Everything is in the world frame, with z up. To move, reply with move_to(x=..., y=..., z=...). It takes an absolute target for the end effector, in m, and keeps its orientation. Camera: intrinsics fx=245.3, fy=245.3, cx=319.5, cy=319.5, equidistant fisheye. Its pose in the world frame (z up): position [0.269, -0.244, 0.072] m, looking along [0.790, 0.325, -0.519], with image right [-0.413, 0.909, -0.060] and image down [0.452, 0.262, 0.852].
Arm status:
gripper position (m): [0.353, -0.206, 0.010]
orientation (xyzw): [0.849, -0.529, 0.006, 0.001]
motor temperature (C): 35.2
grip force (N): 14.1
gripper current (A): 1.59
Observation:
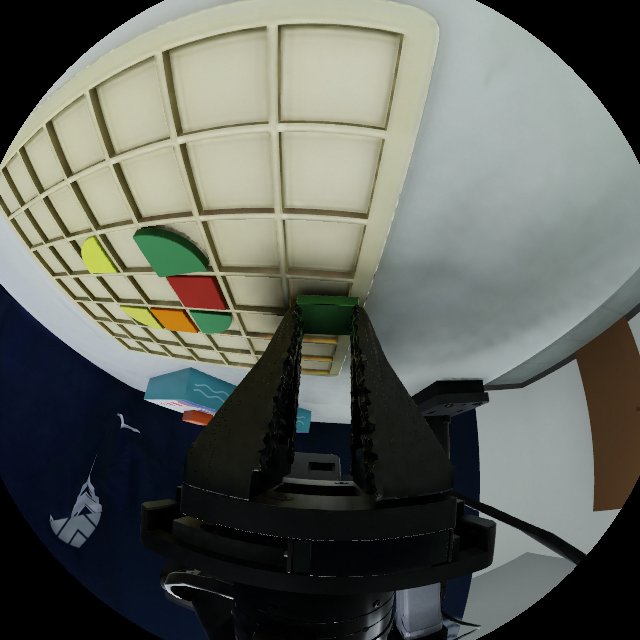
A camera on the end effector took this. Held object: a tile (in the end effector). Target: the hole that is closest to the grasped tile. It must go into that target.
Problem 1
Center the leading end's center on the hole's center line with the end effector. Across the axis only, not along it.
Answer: move_to(x=0.350, y=-0.212, z=0.010)
